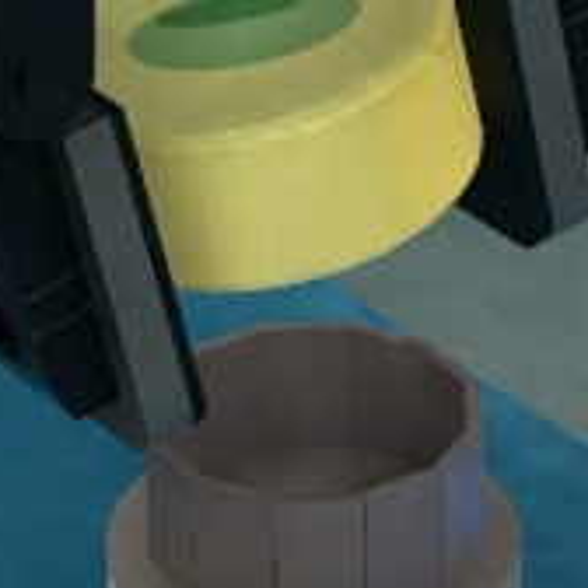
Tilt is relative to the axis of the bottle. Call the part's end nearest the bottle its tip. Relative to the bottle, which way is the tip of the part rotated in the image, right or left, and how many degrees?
Right, 11 degrees

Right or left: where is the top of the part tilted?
left

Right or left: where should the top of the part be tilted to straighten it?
right

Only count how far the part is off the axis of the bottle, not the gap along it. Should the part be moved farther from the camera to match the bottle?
Yes

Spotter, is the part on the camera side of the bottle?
Yes

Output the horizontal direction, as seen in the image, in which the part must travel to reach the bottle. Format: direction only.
right
